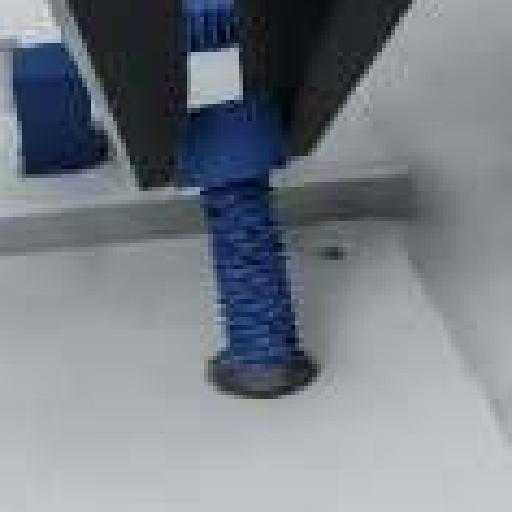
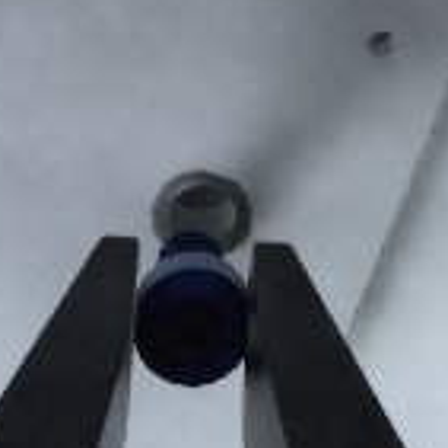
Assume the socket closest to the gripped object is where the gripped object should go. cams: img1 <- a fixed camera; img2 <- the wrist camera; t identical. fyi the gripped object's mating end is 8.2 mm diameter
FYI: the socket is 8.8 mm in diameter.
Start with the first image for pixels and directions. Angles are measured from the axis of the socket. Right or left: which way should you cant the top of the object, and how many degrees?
Right, 7.4 degrees
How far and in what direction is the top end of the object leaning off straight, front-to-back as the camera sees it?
16.9° away from the camera
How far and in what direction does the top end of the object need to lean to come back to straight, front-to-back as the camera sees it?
16.9° toward the camera
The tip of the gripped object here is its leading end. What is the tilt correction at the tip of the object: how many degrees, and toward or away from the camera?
16.9° away from the camera
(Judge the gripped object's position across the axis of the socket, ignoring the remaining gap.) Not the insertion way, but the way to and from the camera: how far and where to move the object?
5 mm farther from the camera
